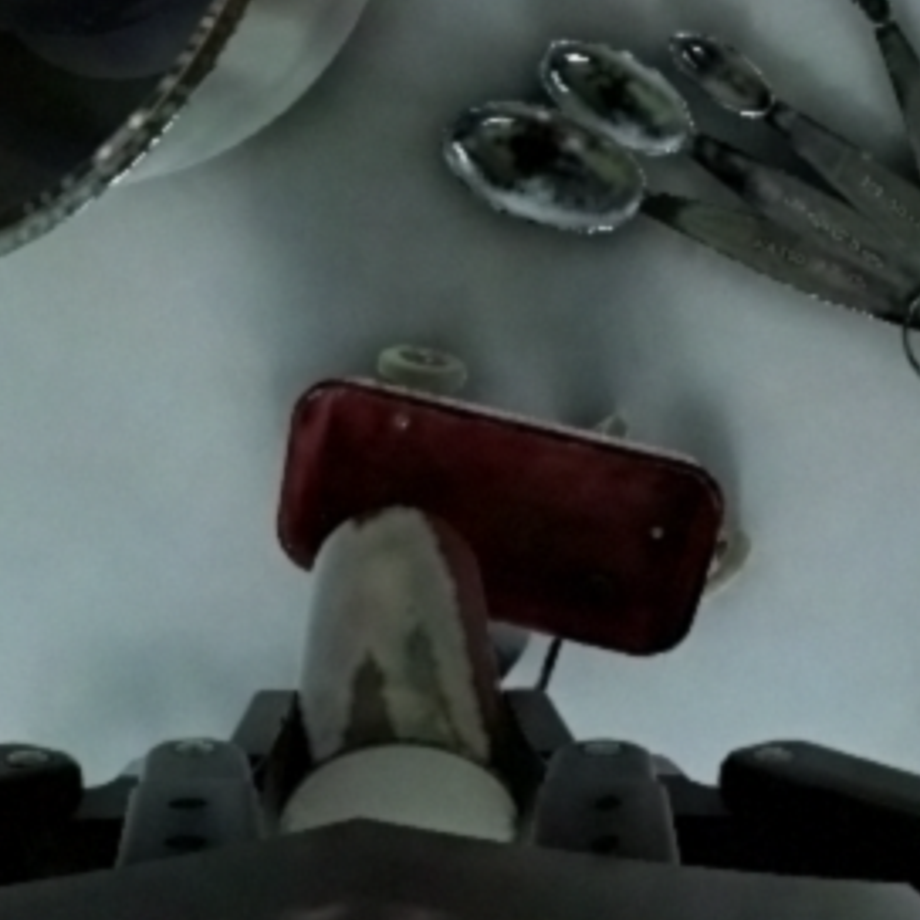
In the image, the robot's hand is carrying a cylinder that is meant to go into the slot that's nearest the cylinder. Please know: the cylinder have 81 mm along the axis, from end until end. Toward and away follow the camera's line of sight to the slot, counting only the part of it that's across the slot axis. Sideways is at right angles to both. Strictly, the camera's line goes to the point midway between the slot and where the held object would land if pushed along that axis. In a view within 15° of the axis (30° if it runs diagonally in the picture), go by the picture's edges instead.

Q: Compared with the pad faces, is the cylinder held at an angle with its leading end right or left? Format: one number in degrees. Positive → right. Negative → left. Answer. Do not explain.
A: -1
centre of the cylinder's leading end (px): (395, 583)
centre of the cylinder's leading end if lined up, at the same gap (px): (465, 590)
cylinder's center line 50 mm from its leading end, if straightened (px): (320, 718)

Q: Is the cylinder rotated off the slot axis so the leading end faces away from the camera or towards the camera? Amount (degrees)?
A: away, 6 degrees

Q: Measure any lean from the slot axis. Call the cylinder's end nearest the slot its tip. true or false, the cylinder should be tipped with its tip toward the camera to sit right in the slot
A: true
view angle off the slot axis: 24 degrees

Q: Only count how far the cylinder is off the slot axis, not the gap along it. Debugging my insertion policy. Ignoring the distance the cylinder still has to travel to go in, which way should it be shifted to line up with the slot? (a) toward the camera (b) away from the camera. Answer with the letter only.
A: a

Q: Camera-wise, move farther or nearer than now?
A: Nearer
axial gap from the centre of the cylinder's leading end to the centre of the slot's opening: 34 mm
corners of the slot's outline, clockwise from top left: (304, 381), (726, 482), (672, 659), (278, 558)
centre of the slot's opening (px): (492, 524)
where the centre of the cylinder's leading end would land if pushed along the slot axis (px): (431, 519)
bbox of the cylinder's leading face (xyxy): [311, 505, 479, 657]
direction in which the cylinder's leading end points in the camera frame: [-0.02, -0.26, 0.97]
